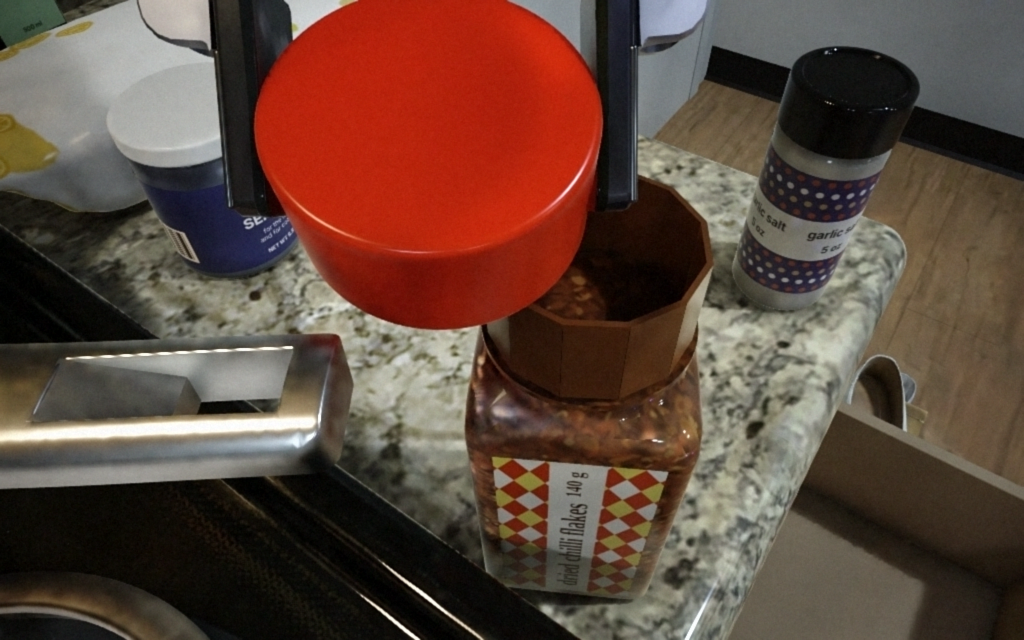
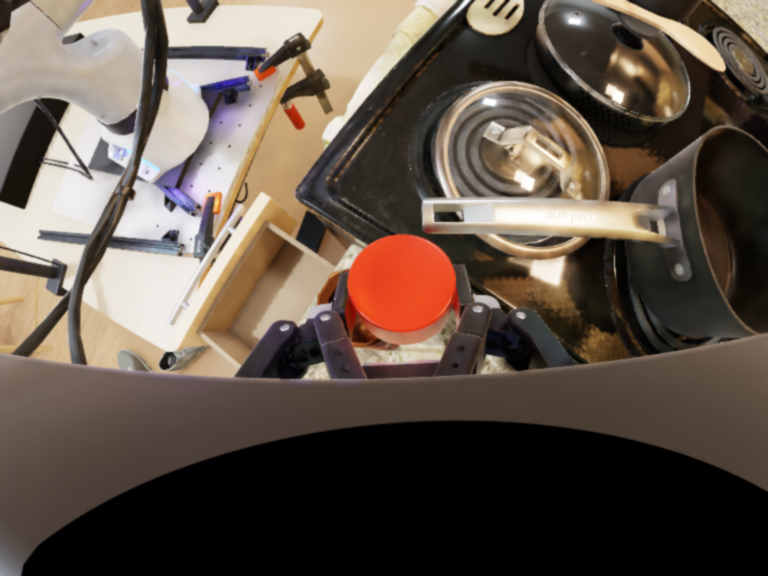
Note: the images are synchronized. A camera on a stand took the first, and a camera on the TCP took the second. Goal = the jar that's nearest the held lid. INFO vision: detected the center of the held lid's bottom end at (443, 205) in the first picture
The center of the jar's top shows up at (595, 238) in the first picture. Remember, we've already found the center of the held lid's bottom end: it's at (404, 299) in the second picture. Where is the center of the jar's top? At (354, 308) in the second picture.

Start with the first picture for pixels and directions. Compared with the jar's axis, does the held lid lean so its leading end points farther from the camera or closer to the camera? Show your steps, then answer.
Leading end at (443, 205)
20 mm back along its center line: (433, 140)
If it were straight, that would be at (431, 117)
The difference has a component of 19.6 px closer to the camera
At about 3.52 px/mm, that's 19.6 / 3.52 = 5.6 mm
Its tail end leans asin(5.6 / 20) = 16° that way, so its leading end points farther from the camera
So: farther

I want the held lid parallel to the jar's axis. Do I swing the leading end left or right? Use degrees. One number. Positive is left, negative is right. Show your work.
Leading end at (443, 205)
20 mm back along its center line: (433, 140)
If it were straight, that would be at (431, 117)
The difference has a component of 3.6 px right
At about 5.86 px/mm, that's 3.6 / 5.86 = 0.6 mm
Its tail end leans asin(0.6 / 20) = 2° that way, so its leading end points left
So: -2

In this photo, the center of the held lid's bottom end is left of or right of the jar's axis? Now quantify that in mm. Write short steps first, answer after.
Leading end at (443, 205), jar at (595, 238)
Gap along the axis ≈ 13.1 mm
Pushed straight on, it lands at (450, 253)
Its miss has a component of 145.7 px left
Scale that way ≈ 4.74 px/mm
Offset = 145.7 / 4.74 = 30.7 mm
So: left, 30.7 mm

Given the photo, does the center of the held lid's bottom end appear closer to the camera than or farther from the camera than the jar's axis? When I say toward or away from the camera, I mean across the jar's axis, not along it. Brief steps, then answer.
Leading end at (443, 205), jar at (595, 238)
Gap along the axis ≈ 13.1 mm
Pushed straight on, it lands at (450, 253)
Its miss has a component of 11.4 px closer to the camera
Scale that way ≈ 3.34 px/mm
Offset = 11.4 / 3.34 = 3.4 mm
So: closer
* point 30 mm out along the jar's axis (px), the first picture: (607, 116)
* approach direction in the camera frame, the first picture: [0.03, 0.63, 0.77]
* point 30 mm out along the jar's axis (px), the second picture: (346, 305)
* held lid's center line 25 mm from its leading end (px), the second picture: (401, 282)
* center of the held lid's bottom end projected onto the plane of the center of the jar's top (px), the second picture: (404, 300)
